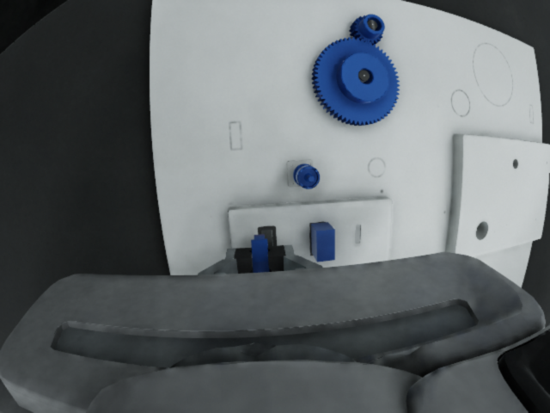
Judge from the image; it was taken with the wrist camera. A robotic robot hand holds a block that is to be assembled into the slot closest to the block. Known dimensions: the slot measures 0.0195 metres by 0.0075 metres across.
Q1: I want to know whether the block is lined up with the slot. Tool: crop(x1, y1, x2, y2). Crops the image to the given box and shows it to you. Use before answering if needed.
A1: crop(220, 200, 320, 300)
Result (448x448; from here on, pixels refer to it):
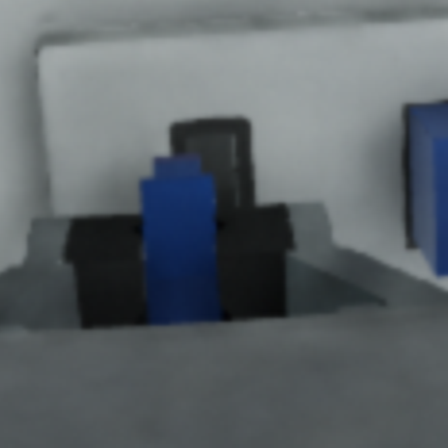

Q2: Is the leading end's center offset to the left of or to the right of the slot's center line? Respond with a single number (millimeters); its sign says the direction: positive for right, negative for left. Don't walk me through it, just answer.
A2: -5.2

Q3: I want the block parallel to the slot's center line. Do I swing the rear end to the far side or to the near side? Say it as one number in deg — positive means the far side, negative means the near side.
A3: -7

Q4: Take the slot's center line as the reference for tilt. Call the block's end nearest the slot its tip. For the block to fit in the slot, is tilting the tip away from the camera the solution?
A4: Yes

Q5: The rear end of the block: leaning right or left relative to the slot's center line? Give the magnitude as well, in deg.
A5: Left, 1°

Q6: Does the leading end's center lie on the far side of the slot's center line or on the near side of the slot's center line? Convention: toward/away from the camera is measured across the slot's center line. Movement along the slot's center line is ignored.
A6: Near side

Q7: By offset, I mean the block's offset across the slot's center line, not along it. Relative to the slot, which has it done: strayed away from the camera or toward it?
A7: toward
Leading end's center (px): (181,213)
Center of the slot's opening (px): (214,195)
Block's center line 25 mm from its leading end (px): (184,304)
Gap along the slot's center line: 10.4 mm
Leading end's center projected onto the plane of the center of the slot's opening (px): (179,189)
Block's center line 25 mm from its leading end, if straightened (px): (186,284)
